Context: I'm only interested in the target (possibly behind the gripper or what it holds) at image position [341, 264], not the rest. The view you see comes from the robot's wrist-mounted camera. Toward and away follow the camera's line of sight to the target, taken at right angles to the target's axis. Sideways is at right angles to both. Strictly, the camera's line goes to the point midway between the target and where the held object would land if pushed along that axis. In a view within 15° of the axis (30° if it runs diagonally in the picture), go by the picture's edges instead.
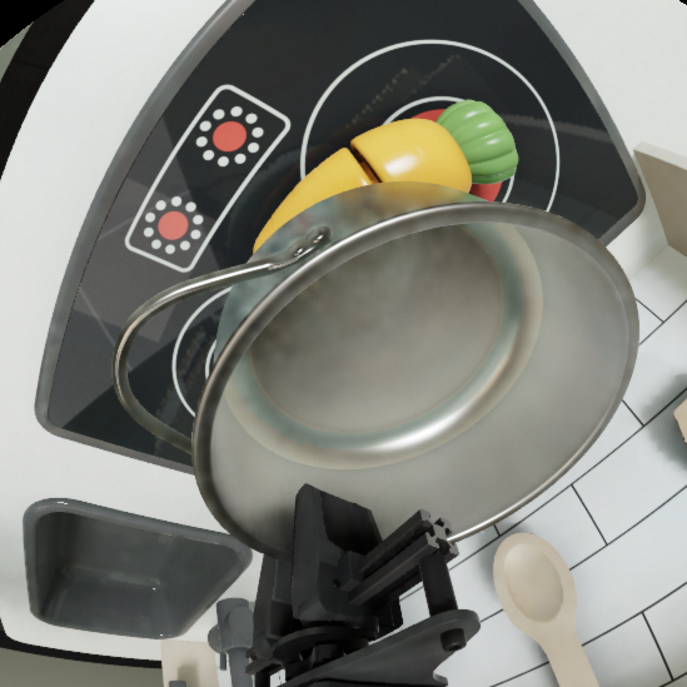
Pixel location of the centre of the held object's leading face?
[385, 337]
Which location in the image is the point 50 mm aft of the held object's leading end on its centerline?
[446, 445]
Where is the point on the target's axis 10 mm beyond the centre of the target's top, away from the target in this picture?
[346, 273]
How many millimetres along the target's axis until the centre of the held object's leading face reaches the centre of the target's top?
39.0 mm
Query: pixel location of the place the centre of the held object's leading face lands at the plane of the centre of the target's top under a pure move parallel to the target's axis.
[357, 290]
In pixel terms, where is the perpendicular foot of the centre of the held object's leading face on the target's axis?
[366, 307]
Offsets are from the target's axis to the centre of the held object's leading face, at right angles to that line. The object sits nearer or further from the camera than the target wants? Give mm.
Further, 14.0 mm.
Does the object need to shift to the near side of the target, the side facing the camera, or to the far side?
near
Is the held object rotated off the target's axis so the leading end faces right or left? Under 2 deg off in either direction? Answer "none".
none
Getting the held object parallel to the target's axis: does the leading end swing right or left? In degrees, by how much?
right, 1 deg
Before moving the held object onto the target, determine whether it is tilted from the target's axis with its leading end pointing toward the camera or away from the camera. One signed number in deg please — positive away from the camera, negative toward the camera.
-2
